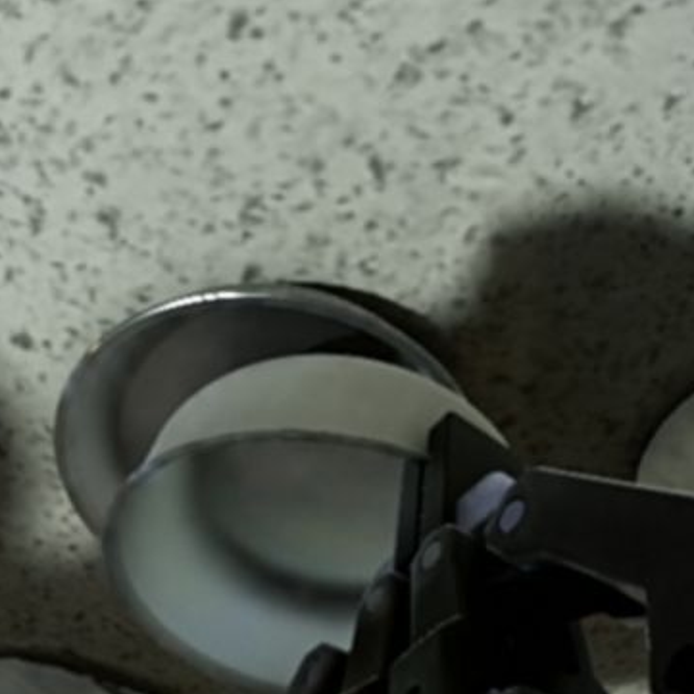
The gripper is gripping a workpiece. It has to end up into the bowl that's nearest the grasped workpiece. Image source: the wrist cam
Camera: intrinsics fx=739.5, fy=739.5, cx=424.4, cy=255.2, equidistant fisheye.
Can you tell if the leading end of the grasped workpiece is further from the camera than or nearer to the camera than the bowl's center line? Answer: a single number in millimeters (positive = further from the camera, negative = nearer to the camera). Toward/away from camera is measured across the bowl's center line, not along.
-13.1
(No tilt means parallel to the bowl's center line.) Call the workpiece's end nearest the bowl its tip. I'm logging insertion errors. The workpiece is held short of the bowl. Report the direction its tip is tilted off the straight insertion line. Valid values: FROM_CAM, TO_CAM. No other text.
TO_CAM
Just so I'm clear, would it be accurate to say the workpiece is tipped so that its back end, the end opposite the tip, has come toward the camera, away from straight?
No
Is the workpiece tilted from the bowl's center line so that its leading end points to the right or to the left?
right
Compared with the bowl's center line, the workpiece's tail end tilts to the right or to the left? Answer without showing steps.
left
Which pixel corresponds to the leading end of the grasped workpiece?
[341, 486]
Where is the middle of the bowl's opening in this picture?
[264, 486]
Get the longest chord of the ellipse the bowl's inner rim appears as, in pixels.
410 px
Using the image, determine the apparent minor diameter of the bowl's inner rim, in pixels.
303 px
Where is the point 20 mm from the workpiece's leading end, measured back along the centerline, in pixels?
[333, 538]
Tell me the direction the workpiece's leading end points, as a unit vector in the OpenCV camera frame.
[0.02, -0.45, 0.89]
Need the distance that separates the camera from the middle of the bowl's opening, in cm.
23.0 cm
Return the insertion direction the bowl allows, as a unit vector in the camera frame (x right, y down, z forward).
[-0.10, -0.43, 0.90]
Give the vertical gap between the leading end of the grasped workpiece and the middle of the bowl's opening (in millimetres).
12.1 mm
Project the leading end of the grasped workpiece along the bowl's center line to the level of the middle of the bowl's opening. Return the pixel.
[340, 458]
